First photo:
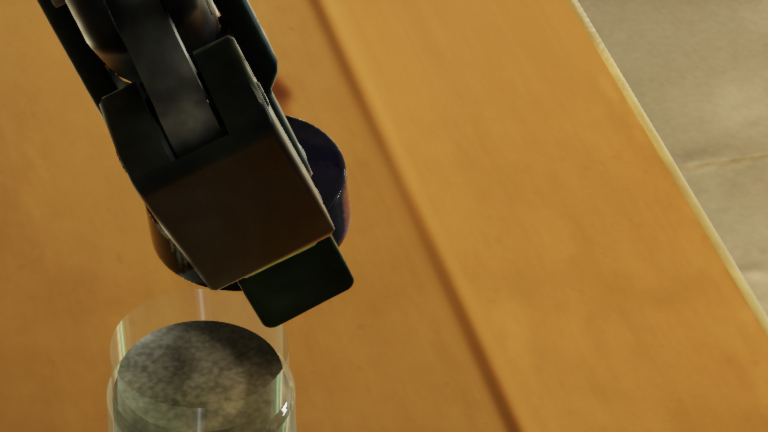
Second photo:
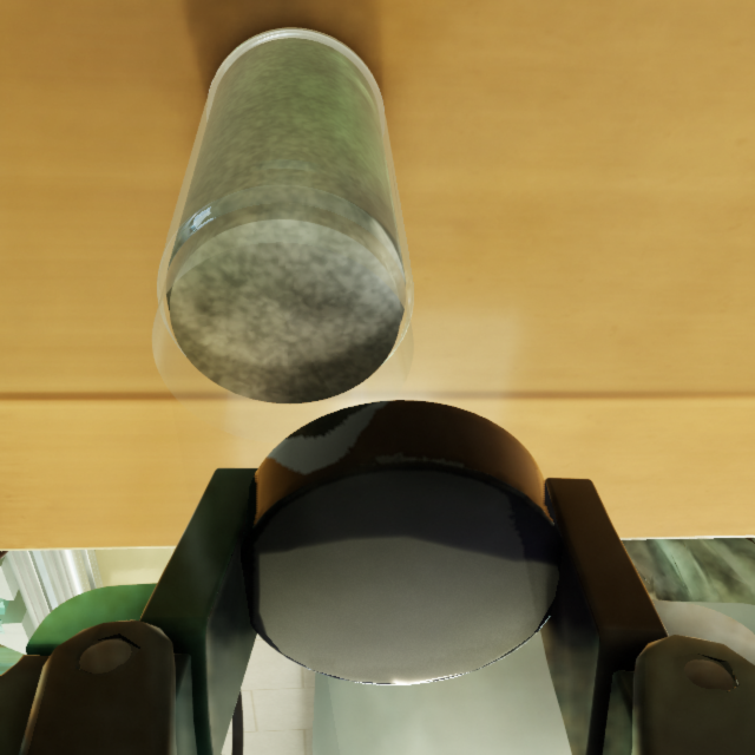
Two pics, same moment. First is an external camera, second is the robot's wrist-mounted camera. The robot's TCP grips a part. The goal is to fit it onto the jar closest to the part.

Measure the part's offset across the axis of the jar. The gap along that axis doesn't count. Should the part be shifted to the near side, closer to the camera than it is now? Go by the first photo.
Yes
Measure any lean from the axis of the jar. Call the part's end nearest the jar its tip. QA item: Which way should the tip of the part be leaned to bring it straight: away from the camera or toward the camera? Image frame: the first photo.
The tip should be leaned 4° toward the camera.
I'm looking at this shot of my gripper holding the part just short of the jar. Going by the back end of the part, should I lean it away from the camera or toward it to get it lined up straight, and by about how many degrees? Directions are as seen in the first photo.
Away from the camera, 4°
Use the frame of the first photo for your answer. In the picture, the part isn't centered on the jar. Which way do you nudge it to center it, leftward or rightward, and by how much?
Leftward, 12.0 mm
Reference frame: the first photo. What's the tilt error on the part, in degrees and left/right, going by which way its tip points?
6° right
